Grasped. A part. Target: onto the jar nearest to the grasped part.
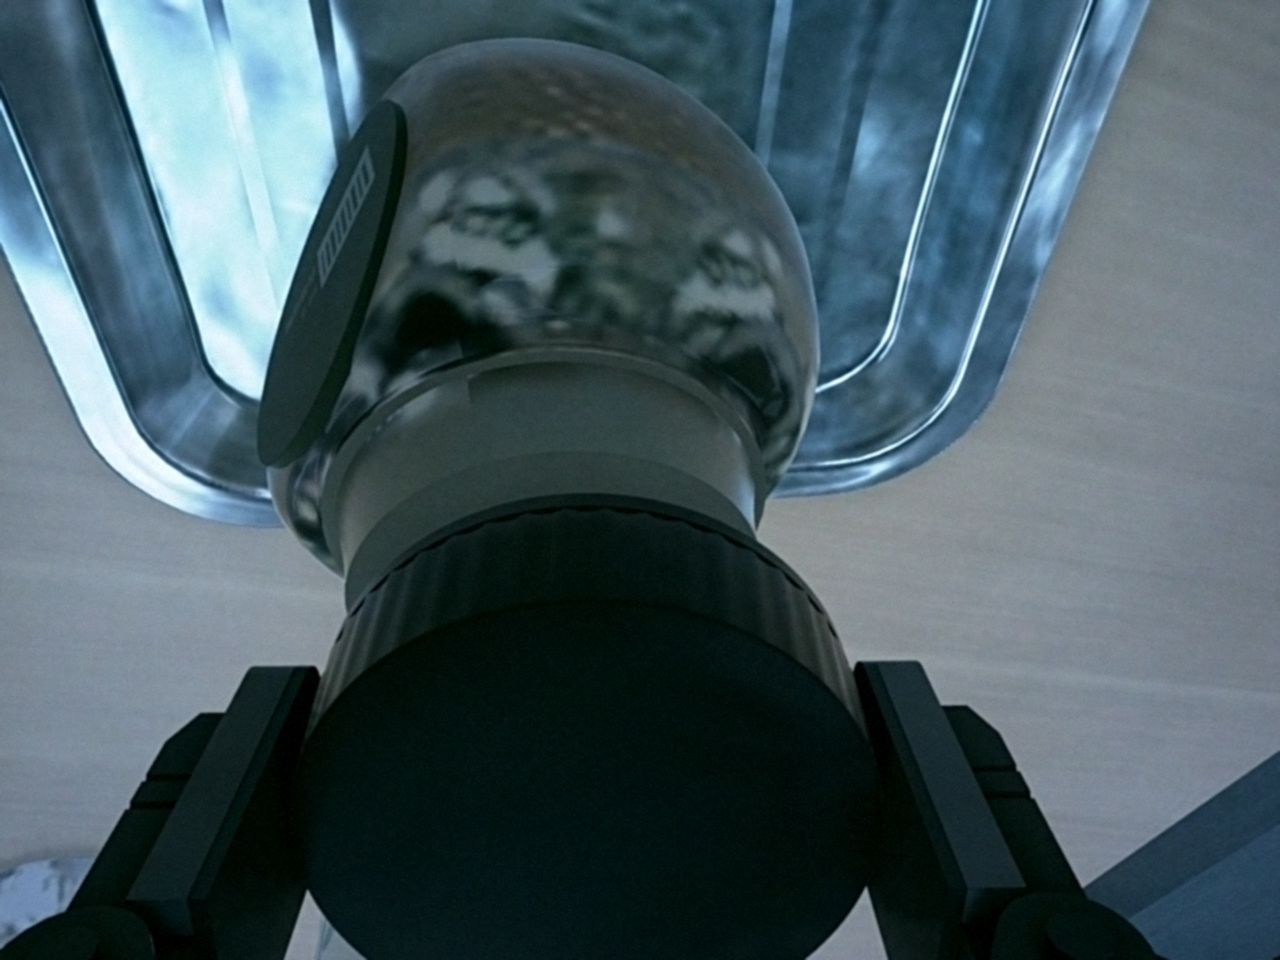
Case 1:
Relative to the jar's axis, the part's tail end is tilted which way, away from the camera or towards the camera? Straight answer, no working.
Towards
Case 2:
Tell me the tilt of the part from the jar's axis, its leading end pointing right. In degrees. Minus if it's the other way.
5
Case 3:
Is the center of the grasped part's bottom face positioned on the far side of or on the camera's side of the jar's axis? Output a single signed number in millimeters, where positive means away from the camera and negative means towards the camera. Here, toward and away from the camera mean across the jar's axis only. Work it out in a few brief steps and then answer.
Leading end at (590, 718), jar at (557, 596)
Gap along the axis ≈ 18.9 mm
Pushed straight on, it lands at (576, 594)
Its miss has a component of 0.1 px away from the camera
Scale that way ≈ 4.54 px/mm
Offset = 0.1 / 4.54 = 0.0 mm
Answer: 0.0
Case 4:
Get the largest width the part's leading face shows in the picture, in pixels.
525 px
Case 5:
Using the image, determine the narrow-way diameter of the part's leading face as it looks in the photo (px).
405 px
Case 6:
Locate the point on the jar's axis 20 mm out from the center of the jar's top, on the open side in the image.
(569, 729)
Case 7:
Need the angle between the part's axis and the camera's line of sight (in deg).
41 deg
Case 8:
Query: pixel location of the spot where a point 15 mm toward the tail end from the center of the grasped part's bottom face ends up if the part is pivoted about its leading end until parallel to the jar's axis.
(602, 835)
